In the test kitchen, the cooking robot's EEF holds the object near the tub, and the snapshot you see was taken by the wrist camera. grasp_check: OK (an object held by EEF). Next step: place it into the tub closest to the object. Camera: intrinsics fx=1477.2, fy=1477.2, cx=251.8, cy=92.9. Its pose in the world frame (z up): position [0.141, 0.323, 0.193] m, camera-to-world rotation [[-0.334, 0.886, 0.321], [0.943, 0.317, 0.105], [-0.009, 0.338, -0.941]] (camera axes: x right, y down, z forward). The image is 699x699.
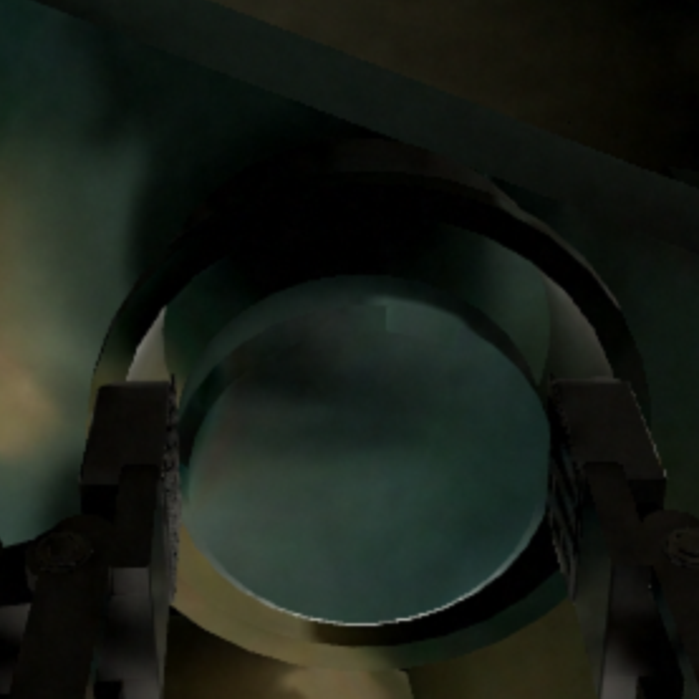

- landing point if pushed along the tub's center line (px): x=354, y=391
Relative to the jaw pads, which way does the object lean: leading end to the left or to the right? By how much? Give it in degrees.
0°
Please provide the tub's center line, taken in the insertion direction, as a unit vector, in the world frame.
[0.00, 0.00, -1.00]
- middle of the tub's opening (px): x=368, y=443
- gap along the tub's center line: 8 mm
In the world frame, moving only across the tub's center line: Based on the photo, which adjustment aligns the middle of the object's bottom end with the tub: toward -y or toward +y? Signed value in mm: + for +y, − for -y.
4
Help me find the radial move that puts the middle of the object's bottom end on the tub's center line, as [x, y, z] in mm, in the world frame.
[6.5, 4.4, 0.0]
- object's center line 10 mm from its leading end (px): x=363, y=478
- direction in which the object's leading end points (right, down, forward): [0.01, -0.37, 0.93]
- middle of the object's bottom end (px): x=358, y=427
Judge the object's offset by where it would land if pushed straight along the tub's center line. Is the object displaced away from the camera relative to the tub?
No
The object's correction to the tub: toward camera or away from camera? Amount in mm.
Away from camera, 8 mm.
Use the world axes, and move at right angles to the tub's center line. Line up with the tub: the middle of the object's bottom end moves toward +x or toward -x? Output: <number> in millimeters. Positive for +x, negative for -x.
6
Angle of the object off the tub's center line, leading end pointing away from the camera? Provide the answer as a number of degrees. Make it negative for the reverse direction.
-2
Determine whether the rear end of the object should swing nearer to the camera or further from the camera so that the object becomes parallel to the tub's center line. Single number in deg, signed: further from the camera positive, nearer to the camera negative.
-2
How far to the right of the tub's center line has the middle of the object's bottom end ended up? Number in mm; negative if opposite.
-1
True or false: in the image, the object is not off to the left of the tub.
False
